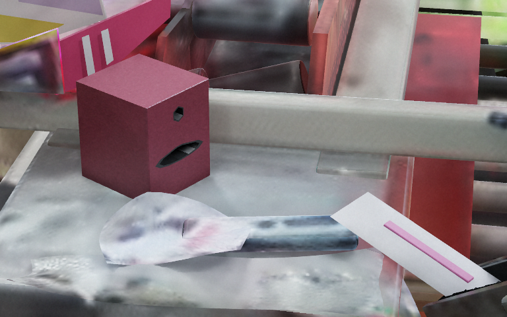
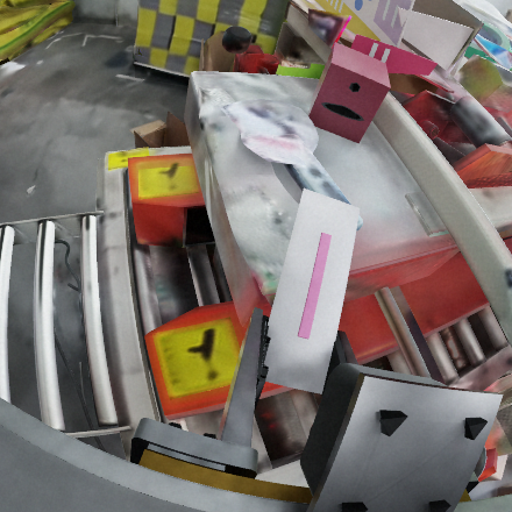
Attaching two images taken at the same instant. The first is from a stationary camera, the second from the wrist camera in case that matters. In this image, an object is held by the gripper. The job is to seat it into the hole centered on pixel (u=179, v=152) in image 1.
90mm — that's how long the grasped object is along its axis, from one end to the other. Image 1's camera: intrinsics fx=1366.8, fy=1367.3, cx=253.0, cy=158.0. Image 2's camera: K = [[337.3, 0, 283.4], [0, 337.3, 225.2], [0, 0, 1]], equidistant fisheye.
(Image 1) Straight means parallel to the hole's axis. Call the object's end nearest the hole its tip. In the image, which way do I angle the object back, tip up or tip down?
Tip down

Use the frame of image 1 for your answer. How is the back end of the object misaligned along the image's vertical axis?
Tilted down

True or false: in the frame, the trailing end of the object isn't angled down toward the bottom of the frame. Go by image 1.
False

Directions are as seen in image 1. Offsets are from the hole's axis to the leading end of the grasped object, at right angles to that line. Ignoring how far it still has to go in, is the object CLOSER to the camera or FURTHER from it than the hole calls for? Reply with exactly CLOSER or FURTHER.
CLOSER

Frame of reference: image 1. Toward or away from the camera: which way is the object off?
Toward the camera

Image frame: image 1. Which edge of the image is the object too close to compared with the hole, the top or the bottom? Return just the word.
top

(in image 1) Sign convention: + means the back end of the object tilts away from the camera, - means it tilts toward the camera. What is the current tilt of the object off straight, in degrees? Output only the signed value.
+9

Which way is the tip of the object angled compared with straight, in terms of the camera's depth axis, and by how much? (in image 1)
Toward the camera, 9°
